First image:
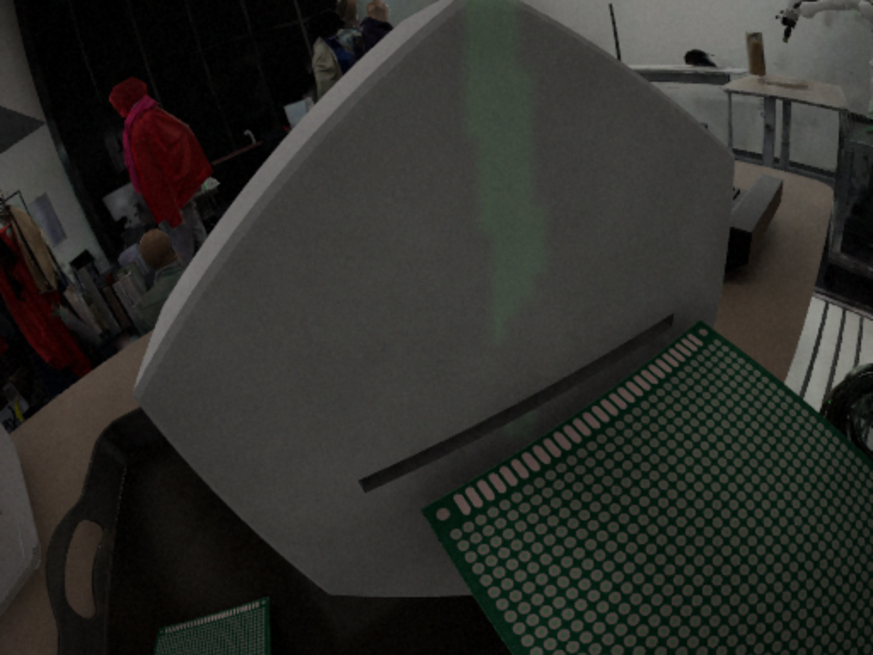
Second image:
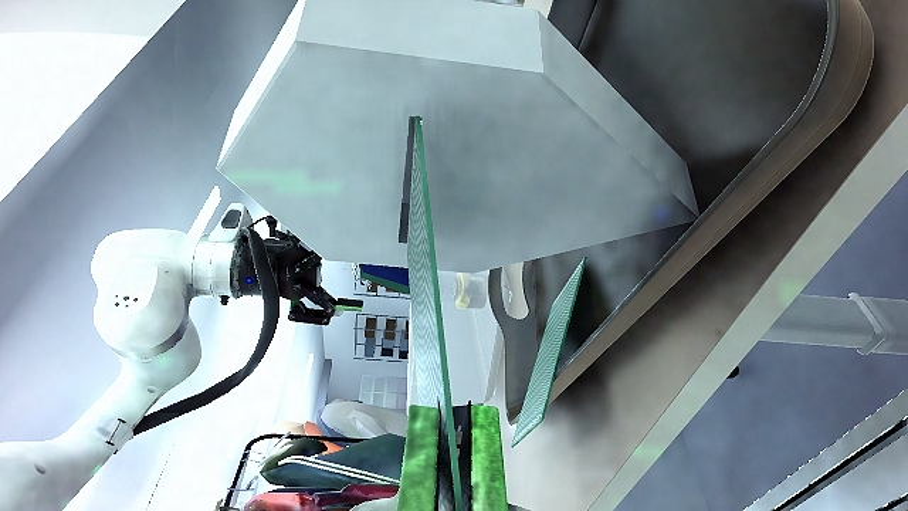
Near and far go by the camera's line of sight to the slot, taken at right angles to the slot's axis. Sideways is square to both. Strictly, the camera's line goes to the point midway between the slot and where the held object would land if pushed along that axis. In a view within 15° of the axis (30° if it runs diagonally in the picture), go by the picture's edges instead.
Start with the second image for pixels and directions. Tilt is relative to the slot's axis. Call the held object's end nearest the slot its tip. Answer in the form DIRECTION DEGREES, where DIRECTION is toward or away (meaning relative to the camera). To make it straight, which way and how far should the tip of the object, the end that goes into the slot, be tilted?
toward 3
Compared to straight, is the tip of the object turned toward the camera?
No
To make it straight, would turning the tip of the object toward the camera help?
Yes
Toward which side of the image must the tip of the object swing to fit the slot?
Right
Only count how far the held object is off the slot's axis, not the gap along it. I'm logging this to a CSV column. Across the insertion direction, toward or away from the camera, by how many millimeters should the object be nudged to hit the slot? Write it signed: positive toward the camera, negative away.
-6.9
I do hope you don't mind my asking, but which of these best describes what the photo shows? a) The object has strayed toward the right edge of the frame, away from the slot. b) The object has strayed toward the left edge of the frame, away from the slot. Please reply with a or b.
a
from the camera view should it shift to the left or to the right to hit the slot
to the left
